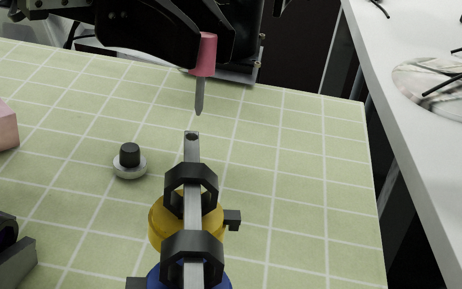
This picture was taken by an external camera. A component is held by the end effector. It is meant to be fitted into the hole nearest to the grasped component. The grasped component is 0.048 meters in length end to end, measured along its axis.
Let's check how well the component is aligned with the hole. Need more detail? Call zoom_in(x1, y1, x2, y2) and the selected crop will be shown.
zoom_in(150, 60, 250, 160)
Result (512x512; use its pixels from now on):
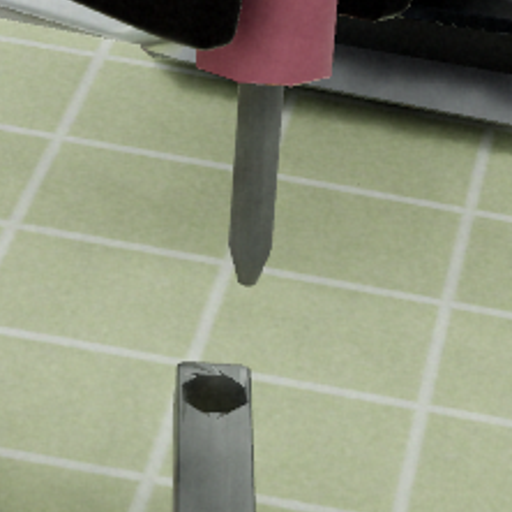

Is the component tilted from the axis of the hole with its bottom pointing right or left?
right

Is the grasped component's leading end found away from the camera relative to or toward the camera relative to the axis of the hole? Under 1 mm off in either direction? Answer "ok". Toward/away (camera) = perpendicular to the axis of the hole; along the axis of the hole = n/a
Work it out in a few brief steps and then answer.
Bottom at (247, 284), hole at (214, 393)
Gap along the axis ≈ 15.8 mm
Pushed straight in, it lands at (235, 396)
Its miss has a component of 0.2 px toward the camera
Scale that way ≈ 4.83 px/mm
Offset = 0.2 / 4.83 = 0.0 mm
=> ok

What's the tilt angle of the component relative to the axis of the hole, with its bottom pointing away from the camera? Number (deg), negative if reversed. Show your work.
If it were straight, the component would be seen about 57° from end-on
It's seen about 70° from end-on
Its top leans 70 - 57 = 13° away from the camera, so its bottom points toward the camera
=> -13

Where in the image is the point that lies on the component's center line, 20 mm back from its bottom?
(259, 117)

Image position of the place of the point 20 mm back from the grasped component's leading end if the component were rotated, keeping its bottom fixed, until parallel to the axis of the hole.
(263, 133)

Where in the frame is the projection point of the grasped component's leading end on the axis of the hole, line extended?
(225, 281)
